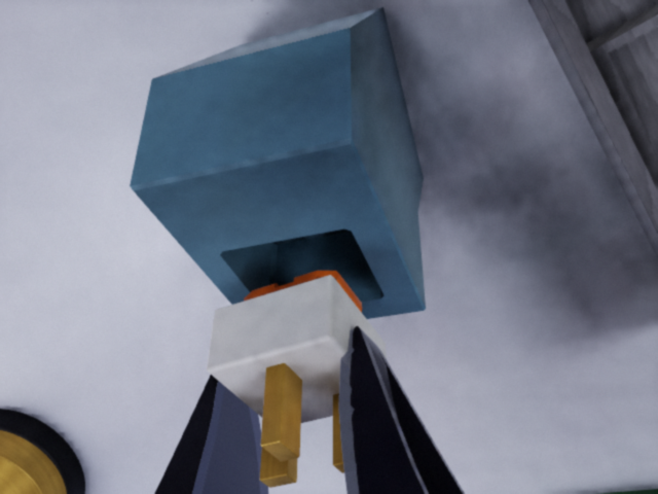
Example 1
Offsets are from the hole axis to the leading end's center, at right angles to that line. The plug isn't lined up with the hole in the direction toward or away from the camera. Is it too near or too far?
Too far
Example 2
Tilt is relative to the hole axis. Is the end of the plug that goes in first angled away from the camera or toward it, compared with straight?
away
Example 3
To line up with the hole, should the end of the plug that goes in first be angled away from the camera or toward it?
toward
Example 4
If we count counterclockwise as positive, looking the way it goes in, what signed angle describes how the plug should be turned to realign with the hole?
-8°
